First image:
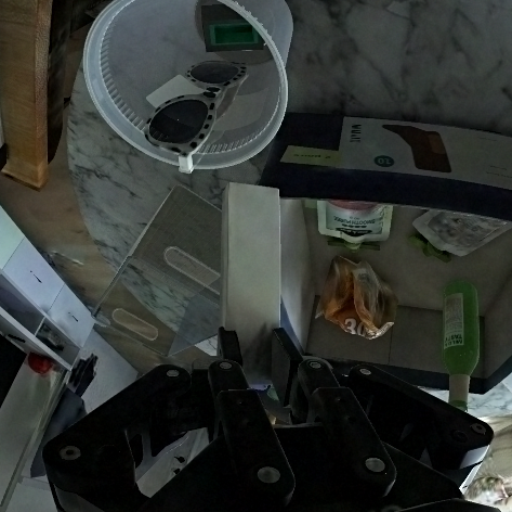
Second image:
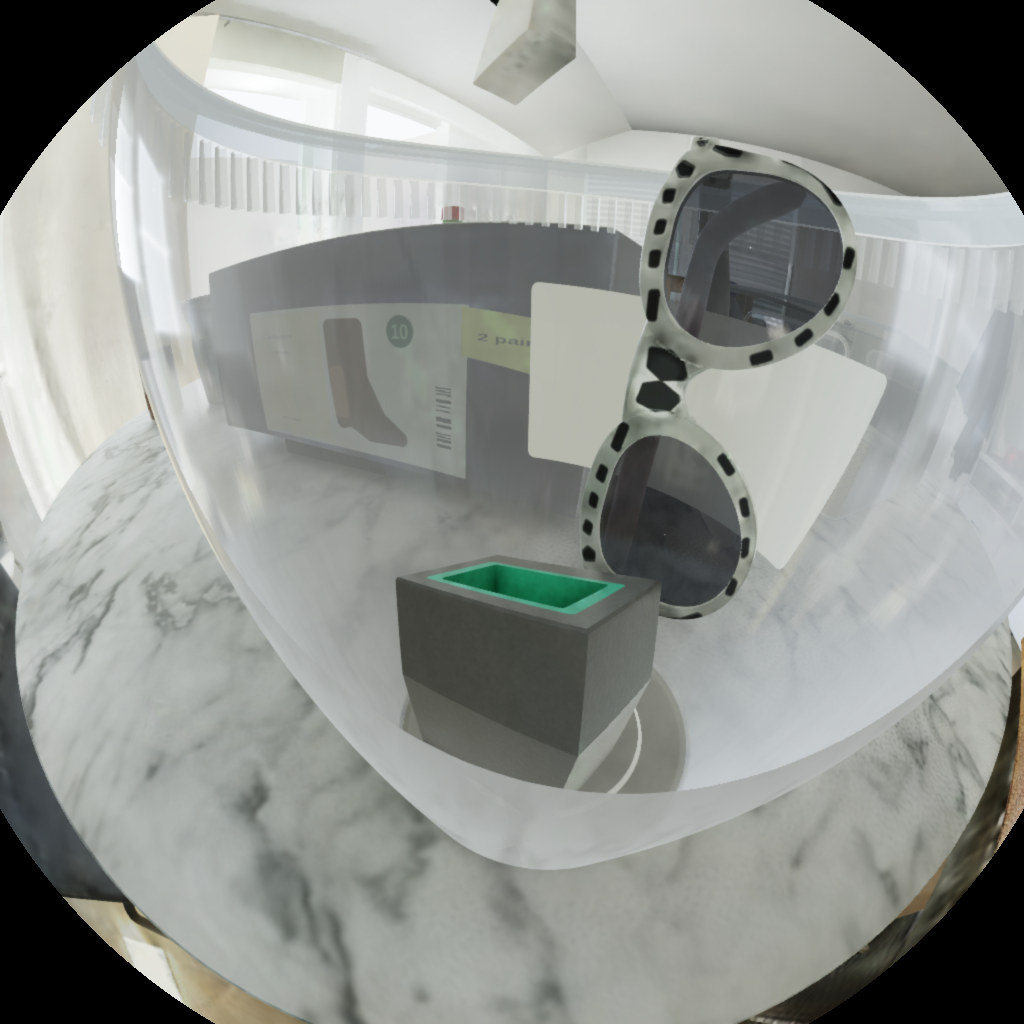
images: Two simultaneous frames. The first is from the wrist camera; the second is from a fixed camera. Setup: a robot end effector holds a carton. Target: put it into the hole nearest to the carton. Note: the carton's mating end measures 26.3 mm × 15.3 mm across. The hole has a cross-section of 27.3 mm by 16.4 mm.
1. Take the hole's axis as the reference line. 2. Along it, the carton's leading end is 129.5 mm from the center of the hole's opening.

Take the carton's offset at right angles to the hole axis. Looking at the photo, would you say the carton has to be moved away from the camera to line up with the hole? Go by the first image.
Yes
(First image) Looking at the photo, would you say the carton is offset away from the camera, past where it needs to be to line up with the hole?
No
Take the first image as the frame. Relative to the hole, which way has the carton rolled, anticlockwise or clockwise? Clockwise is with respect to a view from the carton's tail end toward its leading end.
clockwise
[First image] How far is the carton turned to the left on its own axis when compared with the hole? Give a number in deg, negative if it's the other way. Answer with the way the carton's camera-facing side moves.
-15.8
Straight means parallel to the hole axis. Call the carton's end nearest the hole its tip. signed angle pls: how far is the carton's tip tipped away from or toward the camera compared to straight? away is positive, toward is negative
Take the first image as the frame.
-3.4°
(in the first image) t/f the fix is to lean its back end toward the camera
true
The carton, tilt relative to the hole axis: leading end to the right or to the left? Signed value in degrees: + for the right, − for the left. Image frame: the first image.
3.2
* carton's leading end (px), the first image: (250, 190)
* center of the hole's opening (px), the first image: (234, 34)
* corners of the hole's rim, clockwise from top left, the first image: (213, 26), (254, 24), (254, 41), (215, 43)
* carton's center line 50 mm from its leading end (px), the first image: (250, 287)
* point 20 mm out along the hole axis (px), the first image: (236, 51)
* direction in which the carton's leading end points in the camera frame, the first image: [0.03, -1.00, 0.08]
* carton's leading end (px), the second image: (521, 70)
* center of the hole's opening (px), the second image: (523, 582)
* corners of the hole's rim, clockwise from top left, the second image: (440, 578), (495, 564), (609, 584), (563, 608)
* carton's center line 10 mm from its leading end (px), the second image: (524, 54)
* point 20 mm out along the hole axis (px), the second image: (524, 472)
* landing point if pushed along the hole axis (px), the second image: (521, 583)
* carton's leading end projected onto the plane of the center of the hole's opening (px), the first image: (234, 33)
